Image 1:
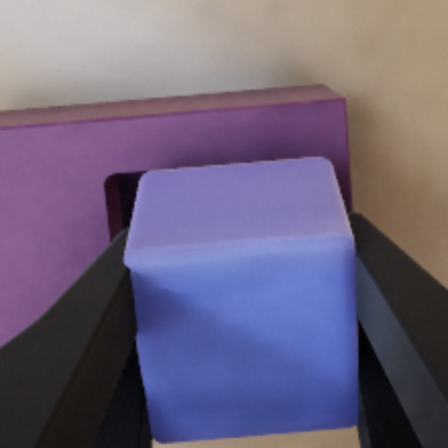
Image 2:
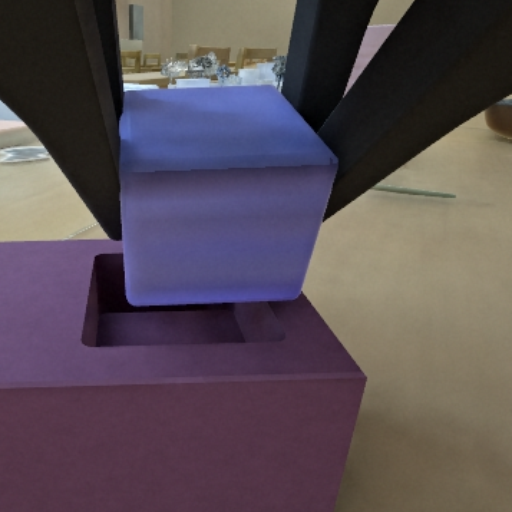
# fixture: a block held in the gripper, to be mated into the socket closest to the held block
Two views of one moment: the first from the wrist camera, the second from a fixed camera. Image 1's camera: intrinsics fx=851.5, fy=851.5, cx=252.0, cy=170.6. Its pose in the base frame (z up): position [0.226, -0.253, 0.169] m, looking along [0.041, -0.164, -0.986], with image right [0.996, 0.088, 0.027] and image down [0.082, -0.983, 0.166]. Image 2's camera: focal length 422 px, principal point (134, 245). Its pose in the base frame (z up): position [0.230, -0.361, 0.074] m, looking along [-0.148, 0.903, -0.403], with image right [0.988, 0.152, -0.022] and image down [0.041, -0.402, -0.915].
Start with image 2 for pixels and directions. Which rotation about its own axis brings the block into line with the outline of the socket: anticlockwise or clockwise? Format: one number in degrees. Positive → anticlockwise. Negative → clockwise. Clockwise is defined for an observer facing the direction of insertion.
0
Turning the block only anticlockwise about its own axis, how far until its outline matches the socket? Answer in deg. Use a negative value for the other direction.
0
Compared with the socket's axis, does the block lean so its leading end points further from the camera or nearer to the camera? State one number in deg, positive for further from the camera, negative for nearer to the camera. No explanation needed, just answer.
+15
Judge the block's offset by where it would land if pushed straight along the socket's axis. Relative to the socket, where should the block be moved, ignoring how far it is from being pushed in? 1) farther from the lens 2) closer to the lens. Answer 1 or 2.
2
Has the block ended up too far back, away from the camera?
Yes
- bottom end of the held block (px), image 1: (243, 248)
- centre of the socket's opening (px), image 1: (211, 267)
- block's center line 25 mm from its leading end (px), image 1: (247, 344)
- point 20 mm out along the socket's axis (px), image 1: (208, 306)
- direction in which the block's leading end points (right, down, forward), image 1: [-0.03, -0.41, 0.91]
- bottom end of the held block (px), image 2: (200, 249)
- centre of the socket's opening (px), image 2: (173, 289)
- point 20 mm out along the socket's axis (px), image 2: (175, 185)
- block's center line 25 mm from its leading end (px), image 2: (211, 123)
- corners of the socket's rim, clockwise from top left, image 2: (95, 253), (237, 249), (290, 341), (79, 347)
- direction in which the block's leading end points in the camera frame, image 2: [0.03, 0.78, 0.62]
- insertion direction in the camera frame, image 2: [0.02, 0.91, 0.40]
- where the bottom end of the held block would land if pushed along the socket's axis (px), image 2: (199, 277)
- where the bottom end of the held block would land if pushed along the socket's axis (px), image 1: (242, 239)
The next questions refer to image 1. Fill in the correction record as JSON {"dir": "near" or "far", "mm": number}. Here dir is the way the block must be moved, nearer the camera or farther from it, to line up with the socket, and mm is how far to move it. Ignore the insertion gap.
{"dir": "far", "mm": 5}
